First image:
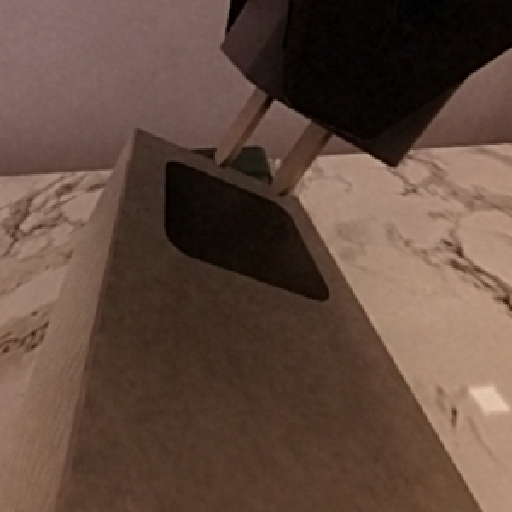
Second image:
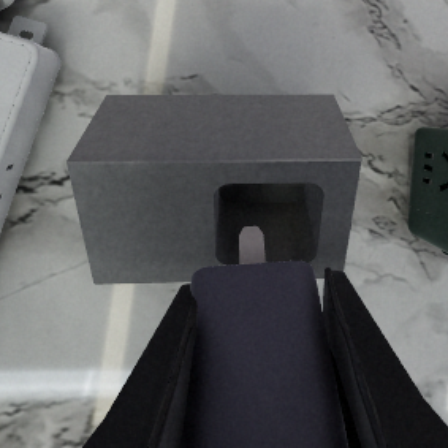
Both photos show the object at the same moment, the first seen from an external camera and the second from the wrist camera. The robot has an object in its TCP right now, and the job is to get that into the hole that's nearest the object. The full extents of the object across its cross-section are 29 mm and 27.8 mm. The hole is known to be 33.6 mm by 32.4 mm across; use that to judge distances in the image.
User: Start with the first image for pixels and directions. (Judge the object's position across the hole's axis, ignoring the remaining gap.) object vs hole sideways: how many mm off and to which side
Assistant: 3 mm, left

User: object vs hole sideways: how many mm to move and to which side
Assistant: 3 mm, right

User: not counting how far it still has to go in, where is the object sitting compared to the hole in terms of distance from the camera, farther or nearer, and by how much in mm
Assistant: nearer, 7 mm

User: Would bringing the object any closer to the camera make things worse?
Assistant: Yes

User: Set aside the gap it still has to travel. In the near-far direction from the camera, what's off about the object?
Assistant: It's too near the camera.

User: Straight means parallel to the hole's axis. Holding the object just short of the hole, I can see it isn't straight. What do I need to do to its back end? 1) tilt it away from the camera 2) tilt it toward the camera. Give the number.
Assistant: 2

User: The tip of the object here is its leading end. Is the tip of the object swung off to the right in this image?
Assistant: No.

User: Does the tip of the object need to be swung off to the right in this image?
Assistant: Yes.
